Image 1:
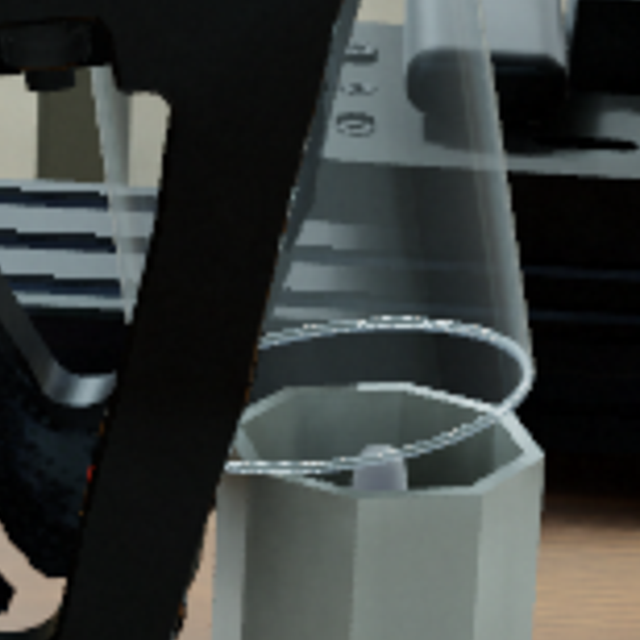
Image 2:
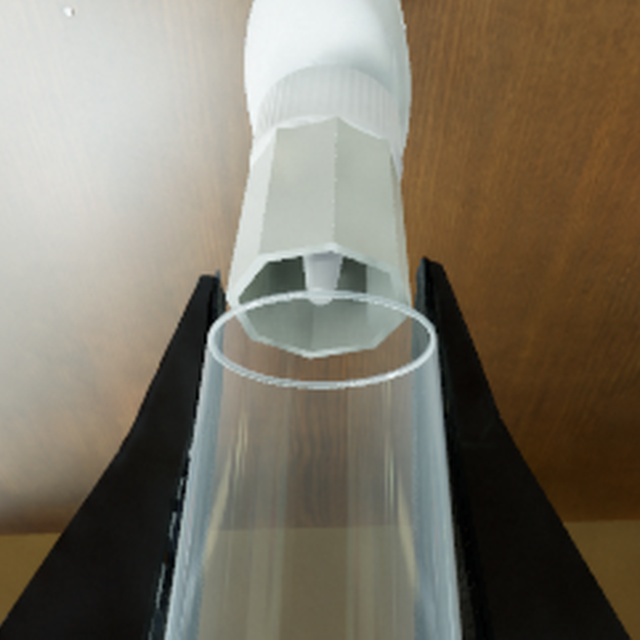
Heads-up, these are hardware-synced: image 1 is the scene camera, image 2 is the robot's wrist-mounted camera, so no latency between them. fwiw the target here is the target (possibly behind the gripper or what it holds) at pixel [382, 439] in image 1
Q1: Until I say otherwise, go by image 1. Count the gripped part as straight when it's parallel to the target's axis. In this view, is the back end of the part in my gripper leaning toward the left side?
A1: Yes

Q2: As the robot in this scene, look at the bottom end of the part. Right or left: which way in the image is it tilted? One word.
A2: right

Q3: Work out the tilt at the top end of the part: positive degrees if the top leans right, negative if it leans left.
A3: -10°

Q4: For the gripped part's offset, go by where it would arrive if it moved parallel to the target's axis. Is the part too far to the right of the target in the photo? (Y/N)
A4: N
